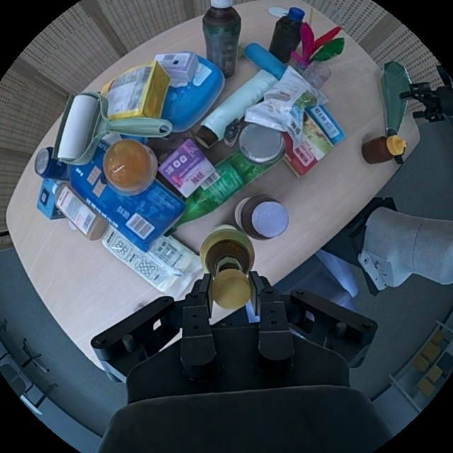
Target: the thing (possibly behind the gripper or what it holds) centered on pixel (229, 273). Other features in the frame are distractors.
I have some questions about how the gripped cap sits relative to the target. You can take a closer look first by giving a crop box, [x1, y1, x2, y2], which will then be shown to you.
[190, 210, 290, 310]
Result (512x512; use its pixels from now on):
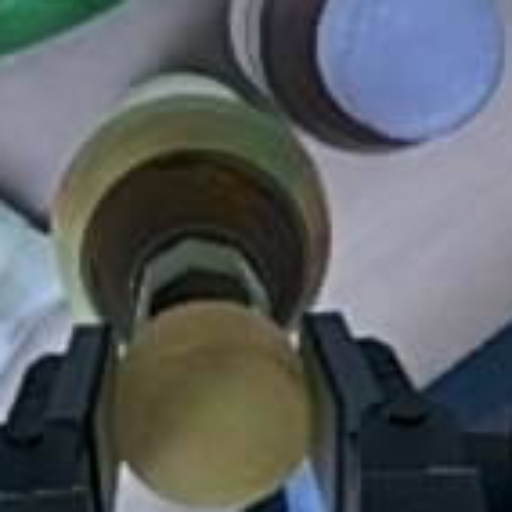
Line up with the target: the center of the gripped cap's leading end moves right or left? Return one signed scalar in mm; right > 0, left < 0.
-0.3
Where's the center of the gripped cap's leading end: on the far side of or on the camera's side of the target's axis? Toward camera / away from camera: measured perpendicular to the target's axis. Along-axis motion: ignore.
far side
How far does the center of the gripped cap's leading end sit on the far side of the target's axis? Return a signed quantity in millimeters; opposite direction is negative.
2.0
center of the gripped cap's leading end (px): x=209, y=384
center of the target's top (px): x=202, y=323
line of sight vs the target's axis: 21 degrees
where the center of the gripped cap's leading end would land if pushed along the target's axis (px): x=204, y=332
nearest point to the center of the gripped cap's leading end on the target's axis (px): x=207, y=373
